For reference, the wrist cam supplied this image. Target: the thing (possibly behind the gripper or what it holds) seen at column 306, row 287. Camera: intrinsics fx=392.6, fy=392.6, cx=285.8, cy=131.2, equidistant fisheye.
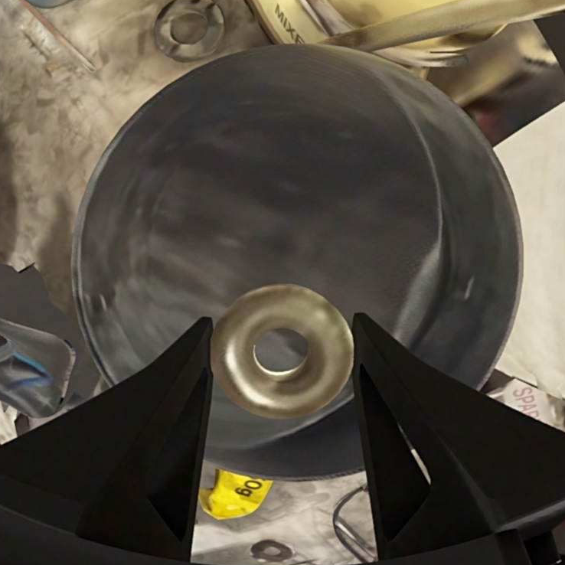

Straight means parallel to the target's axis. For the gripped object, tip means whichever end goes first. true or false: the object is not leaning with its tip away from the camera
false
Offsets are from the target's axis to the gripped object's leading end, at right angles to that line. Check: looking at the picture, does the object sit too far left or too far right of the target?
Too far left
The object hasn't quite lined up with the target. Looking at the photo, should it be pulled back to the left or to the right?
It should be pulled back to the right.
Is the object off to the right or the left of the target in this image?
The left
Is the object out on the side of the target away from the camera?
Yes
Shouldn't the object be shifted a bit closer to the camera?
Yes
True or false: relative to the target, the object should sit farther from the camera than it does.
False
